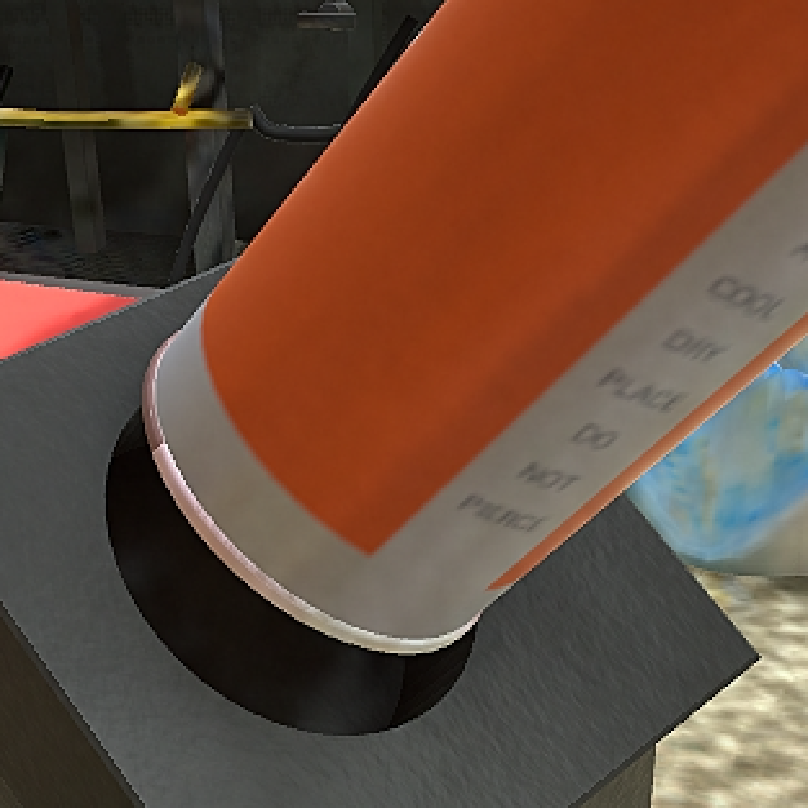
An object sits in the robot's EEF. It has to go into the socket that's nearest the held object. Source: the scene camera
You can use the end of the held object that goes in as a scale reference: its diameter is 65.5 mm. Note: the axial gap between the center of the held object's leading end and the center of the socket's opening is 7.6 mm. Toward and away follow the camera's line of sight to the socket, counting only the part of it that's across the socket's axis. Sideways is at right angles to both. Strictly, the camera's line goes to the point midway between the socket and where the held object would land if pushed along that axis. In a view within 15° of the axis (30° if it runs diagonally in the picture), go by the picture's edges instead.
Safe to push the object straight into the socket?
Not yet. Tilt the object's rear end 14 deg toward the camera, pivoting on its leading end. Move the object 4.5 mm right and 4.5 mm toward the camera. Then guide it straight in.
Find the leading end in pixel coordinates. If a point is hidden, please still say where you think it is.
(314, 484)
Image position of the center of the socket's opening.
(297, 542)
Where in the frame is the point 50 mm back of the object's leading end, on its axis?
(528, 263)
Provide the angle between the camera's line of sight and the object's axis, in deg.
58 deg
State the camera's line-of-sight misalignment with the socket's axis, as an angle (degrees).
42 deg
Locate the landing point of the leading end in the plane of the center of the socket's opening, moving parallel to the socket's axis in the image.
(291, 508)
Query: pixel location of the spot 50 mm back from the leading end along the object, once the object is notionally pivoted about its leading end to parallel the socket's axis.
(496, 296)
